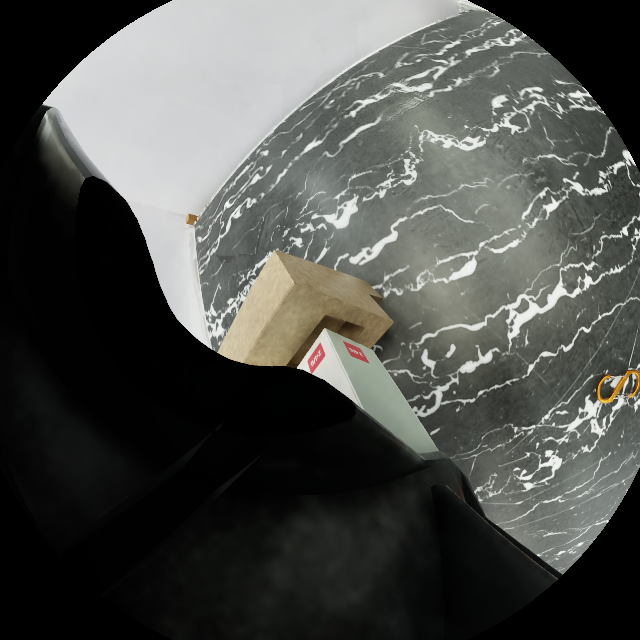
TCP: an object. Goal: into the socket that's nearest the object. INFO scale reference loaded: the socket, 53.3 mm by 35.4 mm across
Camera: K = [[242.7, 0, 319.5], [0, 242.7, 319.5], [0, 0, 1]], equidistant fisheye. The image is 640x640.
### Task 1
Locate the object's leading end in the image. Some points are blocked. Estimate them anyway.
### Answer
(324, 374)
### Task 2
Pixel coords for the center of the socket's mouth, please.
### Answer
(320, 353)
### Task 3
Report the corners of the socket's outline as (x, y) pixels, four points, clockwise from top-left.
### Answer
(325, 314), (365, 327), (317, 381), (275, 378)
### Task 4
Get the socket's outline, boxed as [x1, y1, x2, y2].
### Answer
[275, 314, 365, 381]
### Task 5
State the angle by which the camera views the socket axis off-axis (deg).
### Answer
56 degrees
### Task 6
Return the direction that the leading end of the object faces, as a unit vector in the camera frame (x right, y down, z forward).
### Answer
[-0.22, -0.46, 0.86]
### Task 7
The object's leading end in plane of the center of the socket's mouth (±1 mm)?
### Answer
No
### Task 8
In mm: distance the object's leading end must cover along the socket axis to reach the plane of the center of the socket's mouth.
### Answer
13.9 mm
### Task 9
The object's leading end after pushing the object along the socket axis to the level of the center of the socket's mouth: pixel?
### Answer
(314, 356)
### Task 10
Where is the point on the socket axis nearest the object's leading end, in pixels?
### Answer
(330, 371)
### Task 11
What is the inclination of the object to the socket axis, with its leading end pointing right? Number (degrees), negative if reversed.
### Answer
5
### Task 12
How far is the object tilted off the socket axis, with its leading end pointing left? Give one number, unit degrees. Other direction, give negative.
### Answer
-5
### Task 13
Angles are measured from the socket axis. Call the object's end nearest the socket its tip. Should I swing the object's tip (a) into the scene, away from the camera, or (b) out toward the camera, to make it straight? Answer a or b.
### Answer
b
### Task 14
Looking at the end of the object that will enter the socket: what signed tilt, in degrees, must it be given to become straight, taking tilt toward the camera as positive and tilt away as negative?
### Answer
18°
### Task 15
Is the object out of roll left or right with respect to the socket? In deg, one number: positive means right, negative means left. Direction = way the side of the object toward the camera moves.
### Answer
0
